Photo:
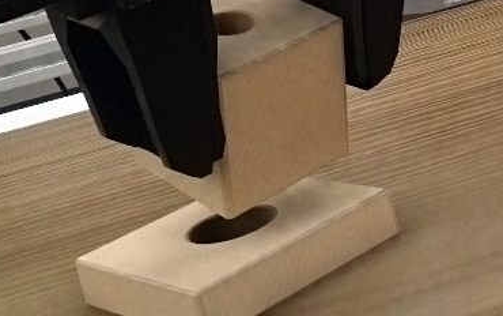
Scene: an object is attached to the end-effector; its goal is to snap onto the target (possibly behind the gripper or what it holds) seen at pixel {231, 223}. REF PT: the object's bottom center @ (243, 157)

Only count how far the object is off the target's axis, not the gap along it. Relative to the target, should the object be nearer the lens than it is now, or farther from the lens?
Nearer

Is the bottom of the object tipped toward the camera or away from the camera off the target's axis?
away

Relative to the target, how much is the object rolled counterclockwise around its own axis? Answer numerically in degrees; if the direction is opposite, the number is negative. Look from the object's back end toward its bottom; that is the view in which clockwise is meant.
+1

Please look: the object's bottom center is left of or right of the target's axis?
right

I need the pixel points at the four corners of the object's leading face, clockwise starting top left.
(132, 162), (255, 101), (352, 151), (229, 222)

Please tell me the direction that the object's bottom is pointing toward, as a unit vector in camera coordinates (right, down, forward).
[0.00, 0.90, 0.43]

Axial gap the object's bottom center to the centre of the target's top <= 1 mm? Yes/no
no

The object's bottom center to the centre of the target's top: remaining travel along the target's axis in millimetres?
11.2 mm

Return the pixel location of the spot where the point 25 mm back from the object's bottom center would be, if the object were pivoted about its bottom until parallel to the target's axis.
(210, 34)

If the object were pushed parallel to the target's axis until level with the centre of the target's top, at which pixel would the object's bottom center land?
(257, 210)
